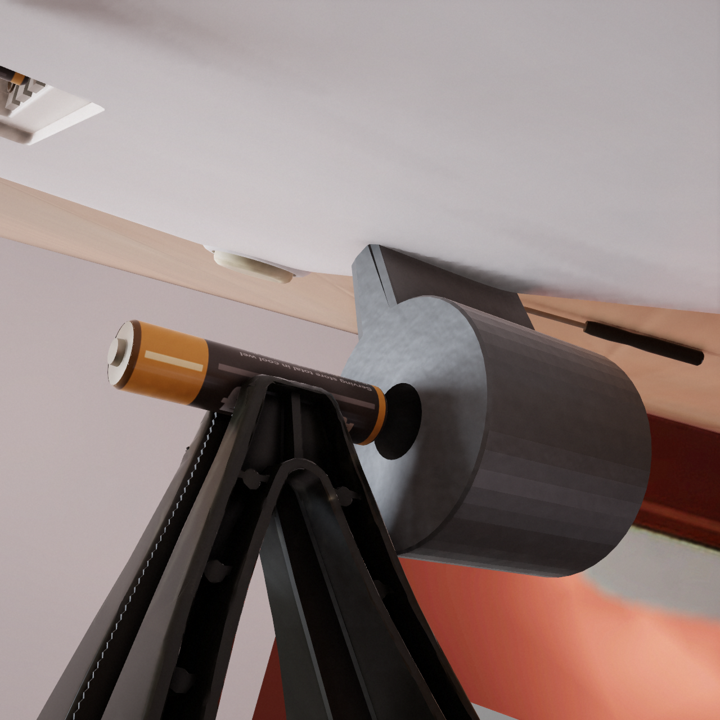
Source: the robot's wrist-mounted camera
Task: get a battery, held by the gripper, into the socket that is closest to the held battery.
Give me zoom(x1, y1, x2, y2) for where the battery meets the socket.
zoom(160, 190, 510, 540)
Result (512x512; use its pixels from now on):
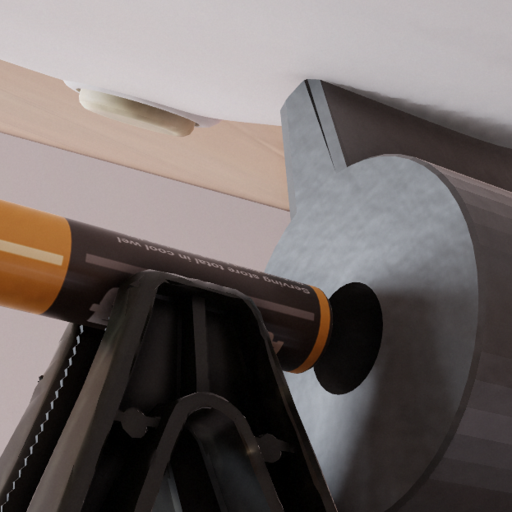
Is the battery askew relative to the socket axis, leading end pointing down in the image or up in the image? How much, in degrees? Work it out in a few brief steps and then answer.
Leading end at [309, 331]
30 mm back along its center line: [72, 271]
If it were straight, that would be at [72, 272]
The difference has a component of 1.6 px up in the image
At about 9.89 px/mm, that's 1.6 / 9.89 = 0.2 mm
Its back end leans asin(0.2 / 30) = 0° that way
Final answer: 0°
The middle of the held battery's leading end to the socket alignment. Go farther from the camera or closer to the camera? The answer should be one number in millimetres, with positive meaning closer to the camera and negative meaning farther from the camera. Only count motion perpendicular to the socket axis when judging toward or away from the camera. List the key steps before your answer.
Leading end at [309, 331], socket at [346, 338]
Gap along the axis ≈ 2.9 mm
Pushed straight in, it lands at [329, 336]
Its miss has a component of 16.4 px farther from the camera
Scale that way ≈ 5.11 px/mm
Offset = 16.4 / 5.11 = 3.2 mm
Final answer: 3.2
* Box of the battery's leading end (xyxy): [283, 288, 336, 374]
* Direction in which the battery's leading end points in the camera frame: [0.81, 0.24, 0.54]
